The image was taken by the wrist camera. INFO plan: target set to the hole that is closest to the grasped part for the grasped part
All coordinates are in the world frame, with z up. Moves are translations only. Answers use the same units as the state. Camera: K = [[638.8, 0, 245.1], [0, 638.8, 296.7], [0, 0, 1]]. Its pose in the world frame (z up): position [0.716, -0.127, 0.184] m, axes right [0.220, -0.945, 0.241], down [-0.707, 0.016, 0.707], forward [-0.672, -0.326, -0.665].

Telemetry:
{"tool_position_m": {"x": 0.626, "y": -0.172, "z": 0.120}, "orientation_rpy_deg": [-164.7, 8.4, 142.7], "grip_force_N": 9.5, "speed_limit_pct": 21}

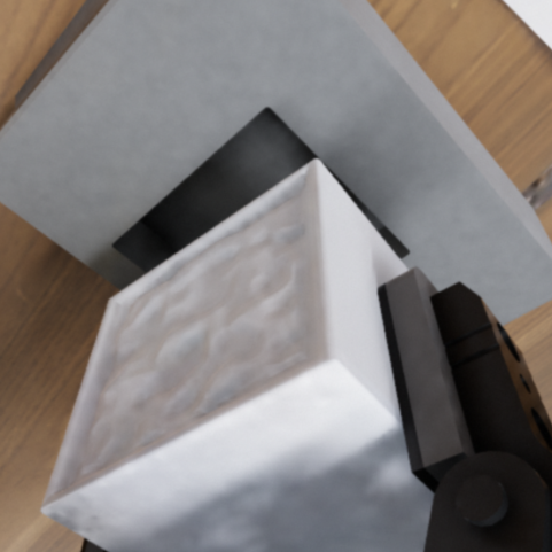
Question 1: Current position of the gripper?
{"x": 0.626, "y": -0.172, "z": 0.120}
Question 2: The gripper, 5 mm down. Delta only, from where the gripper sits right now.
{"x": 0.000, "y": 0.000, "z": -0.005}
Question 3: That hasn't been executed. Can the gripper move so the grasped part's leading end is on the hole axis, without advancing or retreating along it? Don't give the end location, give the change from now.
{"x": -0.007, "y": 0.005, "z": -0.001}
